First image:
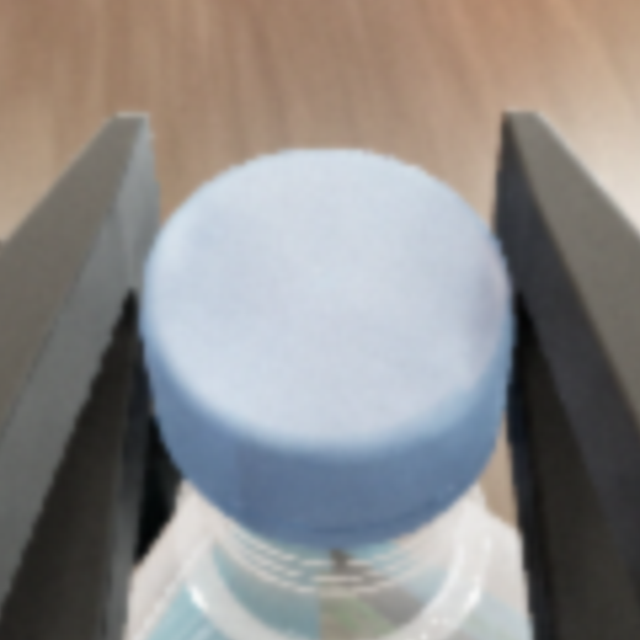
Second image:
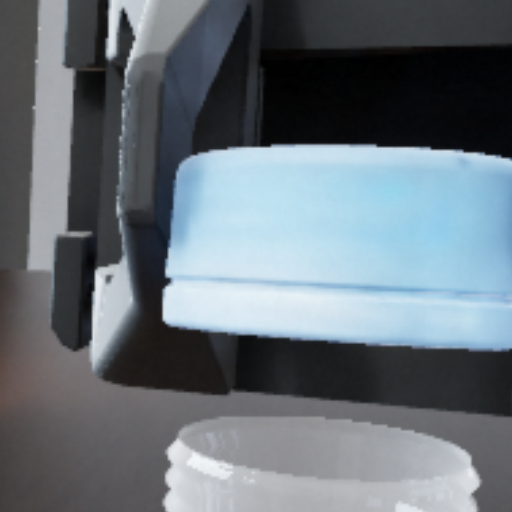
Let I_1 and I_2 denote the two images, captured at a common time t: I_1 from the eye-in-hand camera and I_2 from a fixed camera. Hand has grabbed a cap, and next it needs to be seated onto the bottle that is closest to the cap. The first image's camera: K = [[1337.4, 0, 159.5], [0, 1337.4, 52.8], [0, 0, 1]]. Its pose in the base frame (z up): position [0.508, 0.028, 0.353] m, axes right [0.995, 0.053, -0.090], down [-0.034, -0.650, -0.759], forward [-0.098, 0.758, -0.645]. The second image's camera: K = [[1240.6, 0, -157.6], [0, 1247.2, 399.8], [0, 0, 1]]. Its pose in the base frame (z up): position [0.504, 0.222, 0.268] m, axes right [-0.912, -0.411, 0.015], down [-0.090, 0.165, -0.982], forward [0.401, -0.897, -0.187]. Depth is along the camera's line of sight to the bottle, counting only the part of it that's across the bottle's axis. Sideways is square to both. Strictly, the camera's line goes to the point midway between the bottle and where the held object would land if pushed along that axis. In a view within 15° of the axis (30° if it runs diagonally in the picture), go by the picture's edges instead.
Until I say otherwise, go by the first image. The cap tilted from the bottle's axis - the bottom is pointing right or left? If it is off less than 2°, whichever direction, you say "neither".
neither
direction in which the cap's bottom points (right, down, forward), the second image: [-0.06, 0.99, 0.11]
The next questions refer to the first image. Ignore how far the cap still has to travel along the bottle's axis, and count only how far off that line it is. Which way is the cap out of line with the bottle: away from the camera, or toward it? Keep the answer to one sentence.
It is out of line toward the camera.
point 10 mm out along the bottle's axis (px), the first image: (327, 366)
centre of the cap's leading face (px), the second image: (332, 335)
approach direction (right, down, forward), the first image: [0.09, 0.76, 0.64]
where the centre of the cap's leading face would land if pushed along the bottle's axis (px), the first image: (327, 451)
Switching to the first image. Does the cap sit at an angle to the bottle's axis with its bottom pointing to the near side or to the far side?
far side
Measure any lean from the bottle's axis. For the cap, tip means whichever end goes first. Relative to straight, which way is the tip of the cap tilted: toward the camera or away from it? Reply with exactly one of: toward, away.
away
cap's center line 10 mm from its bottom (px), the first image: (324, 322)
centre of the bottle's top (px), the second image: (318, 451)
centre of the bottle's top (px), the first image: (328, 429)
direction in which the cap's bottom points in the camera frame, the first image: [0.10, 0.70, 0.71]
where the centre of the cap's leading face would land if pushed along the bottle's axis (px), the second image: (322, 446)
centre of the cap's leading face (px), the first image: (326, 384)
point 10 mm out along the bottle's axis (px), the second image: (328, 343)
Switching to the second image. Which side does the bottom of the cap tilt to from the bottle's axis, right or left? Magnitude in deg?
0.6° left
